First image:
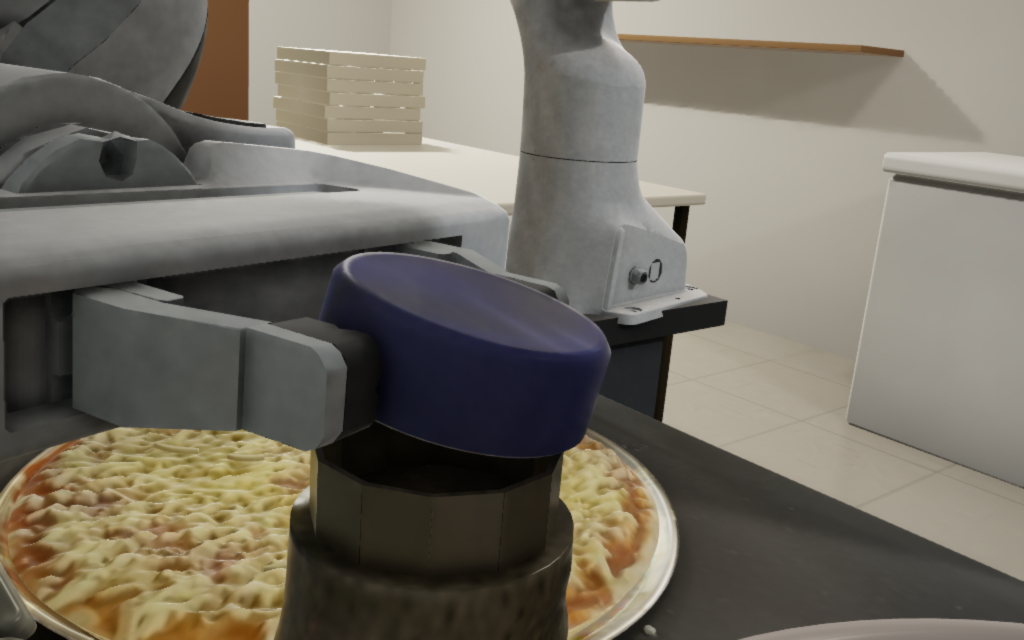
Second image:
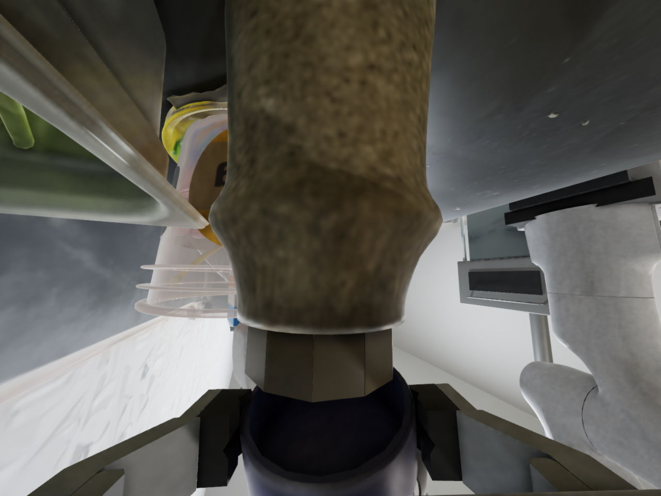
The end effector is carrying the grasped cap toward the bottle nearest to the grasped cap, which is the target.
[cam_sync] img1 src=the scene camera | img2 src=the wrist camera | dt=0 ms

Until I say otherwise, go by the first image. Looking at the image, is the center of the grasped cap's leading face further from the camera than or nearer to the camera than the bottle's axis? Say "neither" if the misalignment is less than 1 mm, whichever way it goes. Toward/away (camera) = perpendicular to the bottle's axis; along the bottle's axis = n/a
further

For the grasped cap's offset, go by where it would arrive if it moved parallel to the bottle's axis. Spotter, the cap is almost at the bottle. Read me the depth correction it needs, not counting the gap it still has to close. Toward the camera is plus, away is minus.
+1.8 mm

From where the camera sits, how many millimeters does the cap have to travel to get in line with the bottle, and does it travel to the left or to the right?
1.4 mm, to the left

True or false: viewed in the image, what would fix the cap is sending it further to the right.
False

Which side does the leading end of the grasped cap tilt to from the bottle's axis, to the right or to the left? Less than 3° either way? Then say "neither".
left
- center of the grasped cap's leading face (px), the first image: [448, 391]
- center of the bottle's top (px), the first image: [438, 440]
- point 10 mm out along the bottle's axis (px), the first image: [441, 394]
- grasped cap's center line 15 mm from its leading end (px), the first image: [469, 322]
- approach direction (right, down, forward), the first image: [-0.08, 0.96, 0.27]
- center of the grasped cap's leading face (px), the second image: [327, 389]
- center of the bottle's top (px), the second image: [321, 359]
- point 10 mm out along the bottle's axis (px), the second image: [320, 389]
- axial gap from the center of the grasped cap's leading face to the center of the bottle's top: 1.00 cm
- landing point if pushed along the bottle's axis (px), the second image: [327, 358]
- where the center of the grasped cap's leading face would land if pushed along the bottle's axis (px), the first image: [445, 437]

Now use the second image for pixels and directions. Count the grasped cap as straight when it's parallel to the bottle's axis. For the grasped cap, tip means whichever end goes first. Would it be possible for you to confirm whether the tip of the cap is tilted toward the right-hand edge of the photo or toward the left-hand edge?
It is tilted toward the left-hand edge.

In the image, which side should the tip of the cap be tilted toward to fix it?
Right
